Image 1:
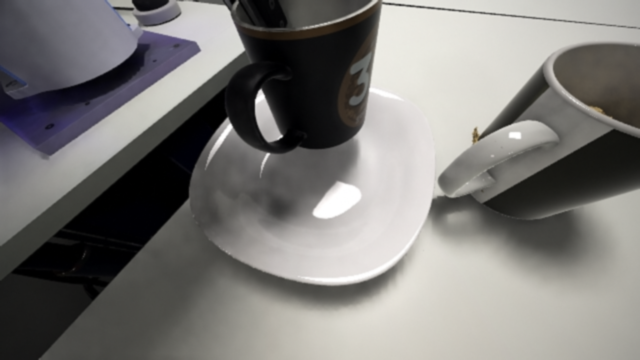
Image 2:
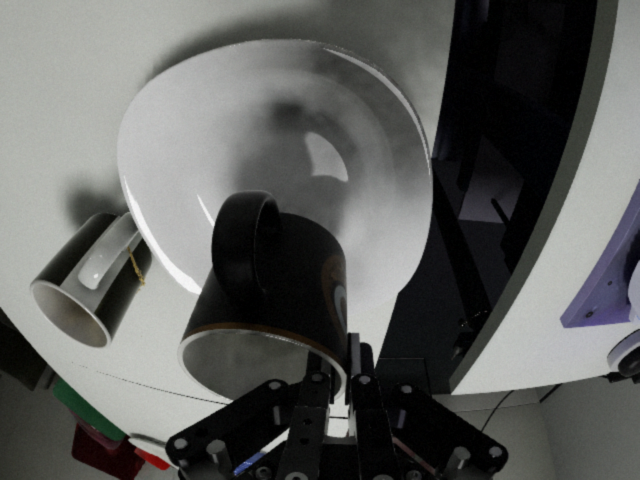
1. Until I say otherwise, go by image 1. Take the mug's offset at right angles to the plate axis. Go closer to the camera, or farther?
Closer.

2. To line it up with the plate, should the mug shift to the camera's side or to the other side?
the camera's side

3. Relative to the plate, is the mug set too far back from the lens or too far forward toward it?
Too far back from the lens, 35.3 mm.

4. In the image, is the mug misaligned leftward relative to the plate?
No
